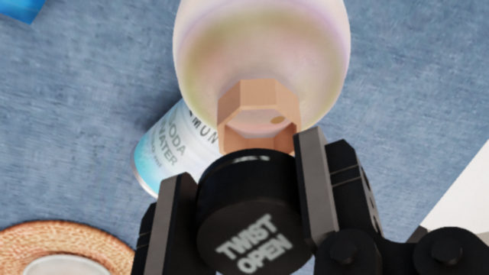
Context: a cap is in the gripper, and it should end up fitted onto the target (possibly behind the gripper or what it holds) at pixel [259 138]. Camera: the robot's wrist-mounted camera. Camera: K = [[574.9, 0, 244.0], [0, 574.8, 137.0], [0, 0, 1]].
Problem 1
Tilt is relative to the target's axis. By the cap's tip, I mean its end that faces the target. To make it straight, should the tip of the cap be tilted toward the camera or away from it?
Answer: The tip should be tilted 2° toward the camera.
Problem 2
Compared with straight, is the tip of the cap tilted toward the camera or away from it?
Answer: The tip is tilted 2° away from the camera.
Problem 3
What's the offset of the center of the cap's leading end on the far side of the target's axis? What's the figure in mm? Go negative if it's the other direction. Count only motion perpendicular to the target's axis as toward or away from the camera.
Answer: -2.8
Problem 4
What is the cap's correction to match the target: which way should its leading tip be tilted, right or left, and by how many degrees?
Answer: Left, 2 degrees
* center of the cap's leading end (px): [257, 195]
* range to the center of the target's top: 17.7 cm
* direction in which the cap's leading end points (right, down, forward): [0.02, -0.61, 0.79]
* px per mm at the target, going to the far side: 2.5
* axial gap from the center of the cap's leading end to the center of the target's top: 26.9 mm
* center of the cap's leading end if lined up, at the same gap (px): [262, 202]
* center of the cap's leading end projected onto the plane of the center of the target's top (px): [255, 131]
